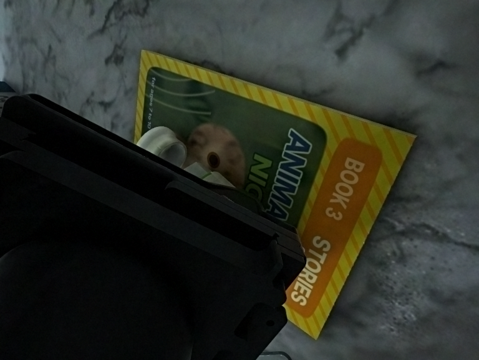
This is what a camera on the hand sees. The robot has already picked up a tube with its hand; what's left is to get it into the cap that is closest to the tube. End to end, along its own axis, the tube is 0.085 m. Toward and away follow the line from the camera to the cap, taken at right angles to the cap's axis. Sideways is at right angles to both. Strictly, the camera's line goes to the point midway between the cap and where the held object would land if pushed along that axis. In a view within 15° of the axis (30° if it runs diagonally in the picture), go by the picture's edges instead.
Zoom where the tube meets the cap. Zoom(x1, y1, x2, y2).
zoom(130, 120, 230, 220)
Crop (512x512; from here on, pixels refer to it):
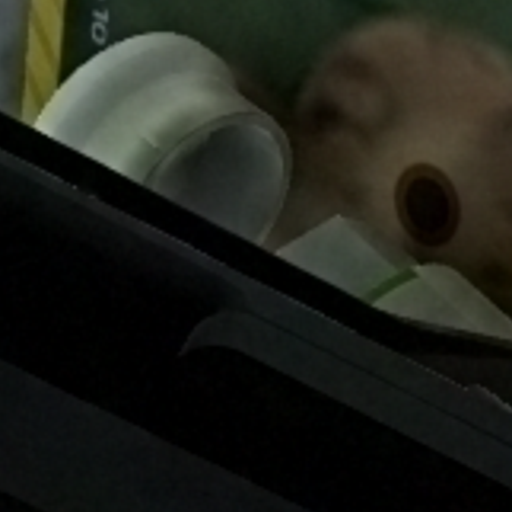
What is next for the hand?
Tilt the tube's back end 5.4° up in the image, pivoting on its leading end. Shift the tube 4.5 mm closer to the camera. Then push it straight in.
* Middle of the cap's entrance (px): (209, 210)
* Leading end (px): (309, 290)
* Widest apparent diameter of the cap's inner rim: 196 px
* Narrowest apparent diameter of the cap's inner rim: 116 px
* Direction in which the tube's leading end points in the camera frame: [-0.69, -0.60, 0.40]
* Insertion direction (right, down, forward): [-0.76, -0.53, 0.39]
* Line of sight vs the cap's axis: 54.6°
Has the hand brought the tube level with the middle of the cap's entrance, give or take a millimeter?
No
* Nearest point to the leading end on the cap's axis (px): (296, 276)
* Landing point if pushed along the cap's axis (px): (224, 224)
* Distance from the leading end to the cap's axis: 4.5 mm
